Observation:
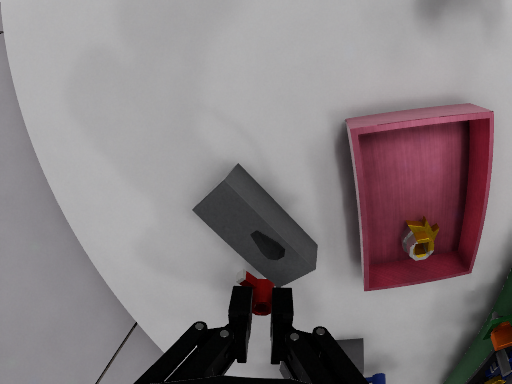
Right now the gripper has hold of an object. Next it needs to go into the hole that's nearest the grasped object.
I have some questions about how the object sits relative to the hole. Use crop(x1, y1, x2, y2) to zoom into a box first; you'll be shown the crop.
crop(190, 190, 320, 320)
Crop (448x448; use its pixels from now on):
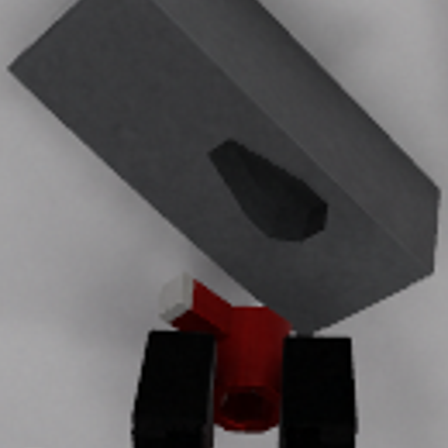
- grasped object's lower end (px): (226, 316)
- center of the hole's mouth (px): (266, 192)
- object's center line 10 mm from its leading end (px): (222, 369)
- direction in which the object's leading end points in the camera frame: [0.06, -0.47, 0.88]
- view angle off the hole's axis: 41°
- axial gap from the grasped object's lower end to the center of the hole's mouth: 0.025 m
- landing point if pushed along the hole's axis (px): (263, 206)
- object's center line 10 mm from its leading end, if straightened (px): (209, 367)

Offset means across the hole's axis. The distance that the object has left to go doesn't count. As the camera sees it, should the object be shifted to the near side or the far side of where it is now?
the near side

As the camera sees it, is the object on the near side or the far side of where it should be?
the far side
